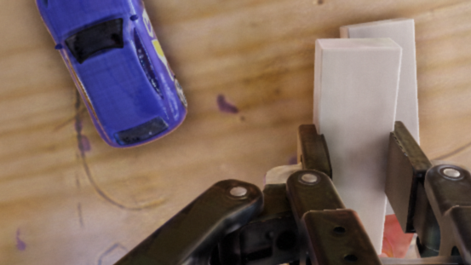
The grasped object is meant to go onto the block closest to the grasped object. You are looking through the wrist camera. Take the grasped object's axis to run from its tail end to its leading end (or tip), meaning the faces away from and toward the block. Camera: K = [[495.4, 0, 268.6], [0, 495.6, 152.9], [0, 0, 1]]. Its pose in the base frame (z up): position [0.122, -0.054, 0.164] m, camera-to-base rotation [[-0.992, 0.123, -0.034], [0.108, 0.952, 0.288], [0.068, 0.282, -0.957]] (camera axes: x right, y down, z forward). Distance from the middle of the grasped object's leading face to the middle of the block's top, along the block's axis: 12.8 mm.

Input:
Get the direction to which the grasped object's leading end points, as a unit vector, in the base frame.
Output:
[-0.05, -0.14, -0.99]
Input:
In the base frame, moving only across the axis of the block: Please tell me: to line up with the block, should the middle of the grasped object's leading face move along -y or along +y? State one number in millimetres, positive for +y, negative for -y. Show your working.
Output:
Move right ≈ 18.4 mm, along [-0.99, 0.11, 0.00]
Move down in the image ≈ -4.0 mm, along [0.11, 0.99, 0.00]
y: 18.4 × 0.11 + -4.0 × 0.99 = -1.9 mm
So: -1.9
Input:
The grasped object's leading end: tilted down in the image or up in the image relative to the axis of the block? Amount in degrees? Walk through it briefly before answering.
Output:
Leading end at (346, 144)
10 mm back along its center line: (351, 156)
If it were straight, that would be at (352, 152)
The difference has a component of 4.0 px down in the image
At about 2.86 px/mm, that's 4.0 / 2.86 = 1.4 mm
Its tail end leans asin(1.4 / 10) = 8° that way, so its leading end points up in the image
So: up, 8°
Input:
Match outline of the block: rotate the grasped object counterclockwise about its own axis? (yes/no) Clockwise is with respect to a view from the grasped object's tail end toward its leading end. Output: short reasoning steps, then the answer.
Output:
Across its leading end, its midline runs from (311, 145) to (380, 143)
Matched to the block, that would run from (312, 148) to (380, 140)
So it's rolled about 7° clockwise
So: yes
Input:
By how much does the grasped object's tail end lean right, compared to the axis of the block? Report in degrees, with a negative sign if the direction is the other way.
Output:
-2
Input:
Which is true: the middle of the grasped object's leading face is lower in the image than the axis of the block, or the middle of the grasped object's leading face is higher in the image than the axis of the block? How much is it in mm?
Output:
lower, 4.0 mm
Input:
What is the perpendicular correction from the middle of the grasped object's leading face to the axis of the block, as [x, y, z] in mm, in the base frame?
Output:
[-18.7, -2.0, 0.0]
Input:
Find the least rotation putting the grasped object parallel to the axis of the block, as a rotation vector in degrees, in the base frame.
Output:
[8, -3, 0]
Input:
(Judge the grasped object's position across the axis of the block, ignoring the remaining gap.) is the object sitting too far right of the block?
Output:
no
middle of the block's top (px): (387, 124)
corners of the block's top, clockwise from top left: (346, 27), (415, 18), (423, 210), (362, 219)
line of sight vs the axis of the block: 22°
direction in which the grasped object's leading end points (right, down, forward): [-0.03, -0.41, 0.91]
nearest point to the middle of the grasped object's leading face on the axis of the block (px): (398, 132)
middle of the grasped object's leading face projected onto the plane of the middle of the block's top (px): (339, 135)
